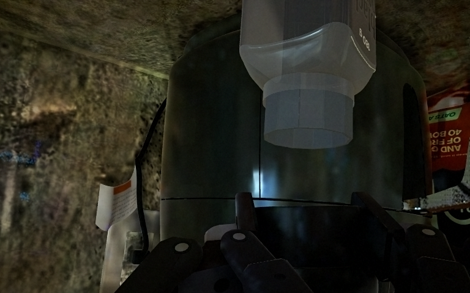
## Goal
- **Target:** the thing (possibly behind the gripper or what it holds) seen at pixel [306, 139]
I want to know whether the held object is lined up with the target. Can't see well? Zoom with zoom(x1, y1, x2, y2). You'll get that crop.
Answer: zoom(180, 3, 470, 293)
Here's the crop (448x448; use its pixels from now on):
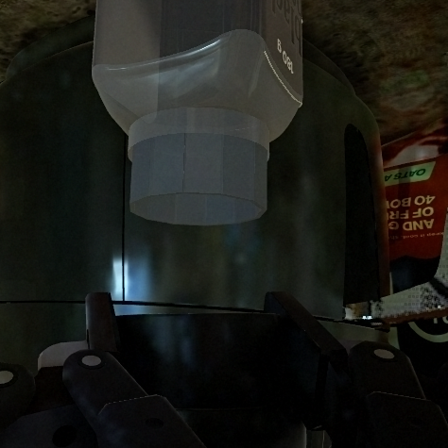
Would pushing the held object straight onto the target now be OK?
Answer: Not yet. Swing the held object's back end 5 degrees left, pivoting on its leading end. Shift the held object 7.9 mm to the far side. Then slide it straight on.
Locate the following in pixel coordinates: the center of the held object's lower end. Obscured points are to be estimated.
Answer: [192, 315]
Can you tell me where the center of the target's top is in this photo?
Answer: [195, 210]
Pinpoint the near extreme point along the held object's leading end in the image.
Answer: [193, 310]
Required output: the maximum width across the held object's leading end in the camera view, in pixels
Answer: 171
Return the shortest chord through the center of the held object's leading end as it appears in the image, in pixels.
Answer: 7
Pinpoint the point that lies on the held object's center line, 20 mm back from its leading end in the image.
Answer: [196, 389]
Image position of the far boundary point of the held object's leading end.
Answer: [192, 318]
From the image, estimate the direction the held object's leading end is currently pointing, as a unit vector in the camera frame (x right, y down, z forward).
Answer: [-0.02, -0.98, 0.21]
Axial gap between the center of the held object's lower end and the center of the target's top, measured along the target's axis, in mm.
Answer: 32.0 mm
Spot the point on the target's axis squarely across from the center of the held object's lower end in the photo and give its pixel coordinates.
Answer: [192, 316]
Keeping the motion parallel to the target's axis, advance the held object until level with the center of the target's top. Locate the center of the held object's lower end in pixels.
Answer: [196, 204]
